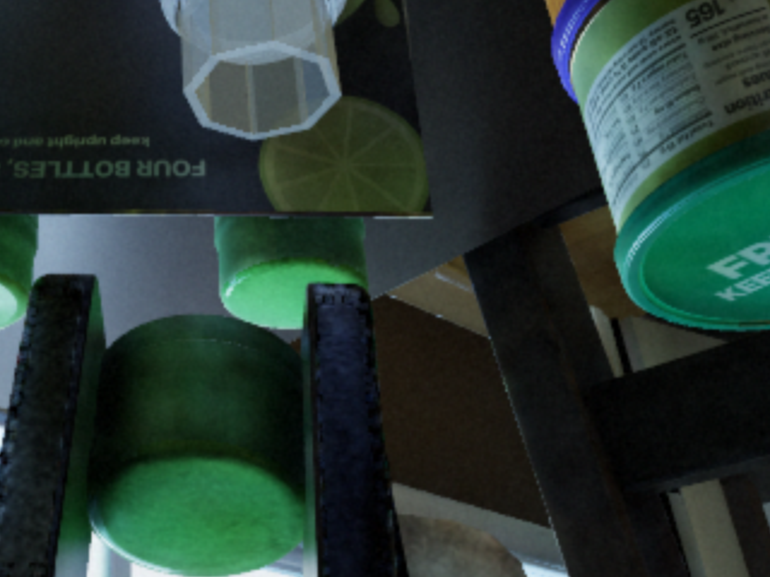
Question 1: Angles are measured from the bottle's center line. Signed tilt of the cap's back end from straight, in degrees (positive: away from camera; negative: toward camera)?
-16.9°
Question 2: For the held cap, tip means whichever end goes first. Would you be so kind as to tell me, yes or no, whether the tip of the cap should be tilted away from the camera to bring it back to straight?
No
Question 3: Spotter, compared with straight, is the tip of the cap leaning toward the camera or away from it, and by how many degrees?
Away from the camera, 16.9°
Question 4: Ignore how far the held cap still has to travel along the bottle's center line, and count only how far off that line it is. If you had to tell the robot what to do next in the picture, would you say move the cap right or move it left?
I'd say move it right.
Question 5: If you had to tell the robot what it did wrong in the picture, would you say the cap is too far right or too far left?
I'd say it's too far left.
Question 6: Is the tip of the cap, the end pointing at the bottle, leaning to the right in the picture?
Yes
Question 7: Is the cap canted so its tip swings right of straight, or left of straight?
Right
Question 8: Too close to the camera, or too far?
Too far.
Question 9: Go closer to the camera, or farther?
Closer.
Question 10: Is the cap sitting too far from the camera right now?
Yes
